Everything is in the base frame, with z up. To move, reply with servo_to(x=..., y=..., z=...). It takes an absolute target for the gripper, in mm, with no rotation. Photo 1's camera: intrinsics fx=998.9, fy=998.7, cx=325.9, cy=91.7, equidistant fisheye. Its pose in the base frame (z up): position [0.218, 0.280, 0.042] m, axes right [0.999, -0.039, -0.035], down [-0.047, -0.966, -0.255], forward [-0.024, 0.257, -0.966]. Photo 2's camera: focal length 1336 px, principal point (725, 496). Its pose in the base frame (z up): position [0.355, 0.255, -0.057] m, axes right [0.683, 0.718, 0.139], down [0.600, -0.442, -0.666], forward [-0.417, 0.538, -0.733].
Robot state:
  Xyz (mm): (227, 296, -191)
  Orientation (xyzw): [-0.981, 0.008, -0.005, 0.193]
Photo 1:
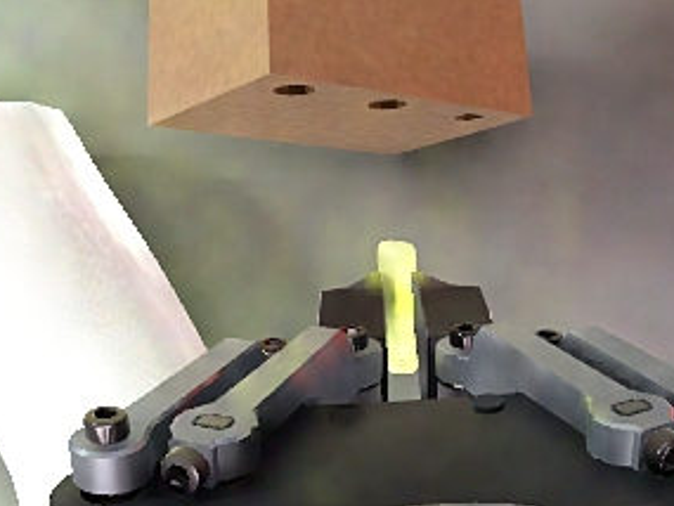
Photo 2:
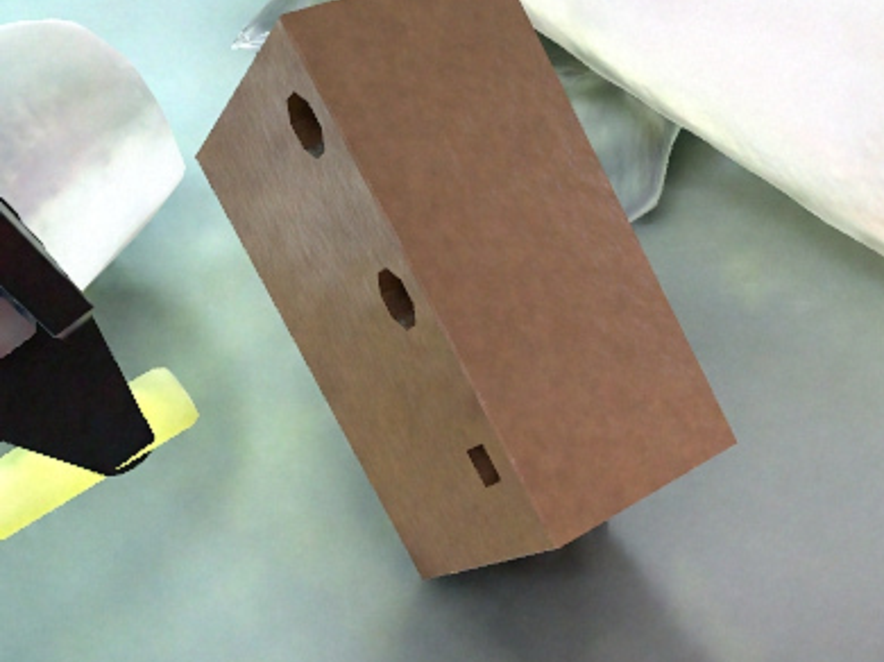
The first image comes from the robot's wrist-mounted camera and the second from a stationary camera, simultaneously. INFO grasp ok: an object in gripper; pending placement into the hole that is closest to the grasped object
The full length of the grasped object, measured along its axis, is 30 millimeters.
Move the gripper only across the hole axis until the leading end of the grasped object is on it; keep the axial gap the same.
servo_to(x=227, y=296, z=-191)

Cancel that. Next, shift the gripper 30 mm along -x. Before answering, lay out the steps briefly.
Now at (227, 296, -191)
Move by (-30, 0, 0)
x: 227 - 30 = 197
y: 296 + 0 = 296
z: -191 + 0 = -191
Answer: servo_to(x=197, y=296, z=-191)
